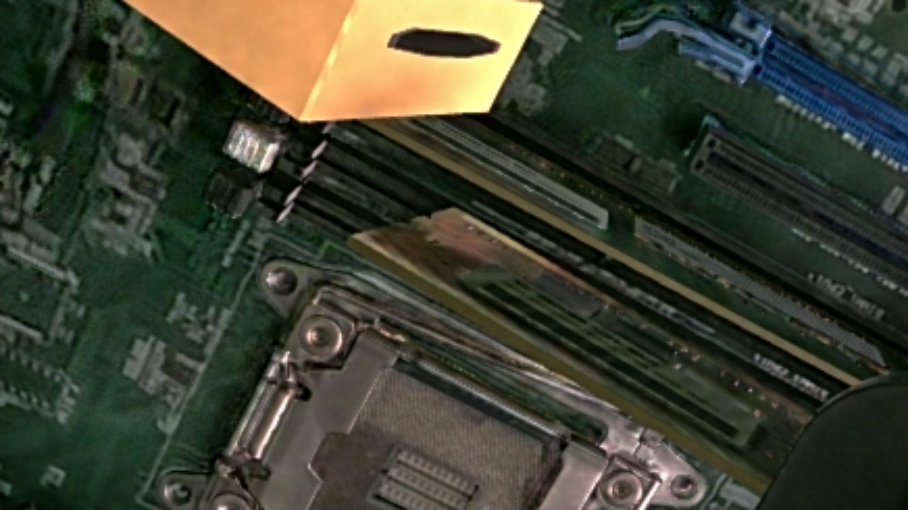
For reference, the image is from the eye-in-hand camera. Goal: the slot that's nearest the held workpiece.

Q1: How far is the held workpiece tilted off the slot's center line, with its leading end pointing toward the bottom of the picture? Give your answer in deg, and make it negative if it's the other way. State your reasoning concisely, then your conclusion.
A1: Leading end at (405, 224)
50 mm back along its center line: (723, 411)
If it were straight, that would be at (709, 434)
The difference has a component of 26.7 px toward the top of the picture
At about 7.78 px/mm, that's 26.7 / 7.78 = 3.4 mm
Its tail end leans asin(3.4 / 50) = 4° that way, so its leading end points toward the bottom of the picture
Final answer: 4
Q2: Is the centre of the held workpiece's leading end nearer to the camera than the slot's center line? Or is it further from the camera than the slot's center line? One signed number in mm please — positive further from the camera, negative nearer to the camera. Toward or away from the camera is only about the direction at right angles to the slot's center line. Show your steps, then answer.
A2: Leading end at (405, 224), slot at (450, 44)
Gap along the axis ≈ 13.8 mm
Pushed straight in, it lands at (327, 170)
Its miss has a component of 32.0 px nearer to the camera
Scale that way ≈ 2.99 px/mm
Offset = 32.0 / 2.99 = 10.7 mm
Final answer: -10.7
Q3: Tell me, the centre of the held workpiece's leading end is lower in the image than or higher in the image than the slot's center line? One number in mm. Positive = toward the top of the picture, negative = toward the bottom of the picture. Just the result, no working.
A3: -24.7
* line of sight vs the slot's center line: 66°
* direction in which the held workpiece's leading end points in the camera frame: [-0.85, -0.49, 0.18]
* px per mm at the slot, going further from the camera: 2.9
